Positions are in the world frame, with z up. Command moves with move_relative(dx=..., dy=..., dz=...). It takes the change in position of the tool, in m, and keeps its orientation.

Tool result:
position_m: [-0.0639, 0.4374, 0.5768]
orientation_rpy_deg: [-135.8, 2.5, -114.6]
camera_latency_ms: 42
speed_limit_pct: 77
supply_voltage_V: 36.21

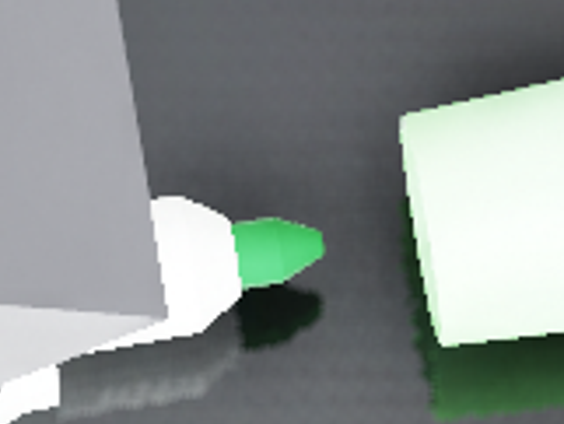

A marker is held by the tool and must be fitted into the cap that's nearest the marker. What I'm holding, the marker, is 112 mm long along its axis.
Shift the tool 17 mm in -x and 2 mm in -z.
move_relative(dx=-0.0170, dy=0.0000, dz=-0.0020)
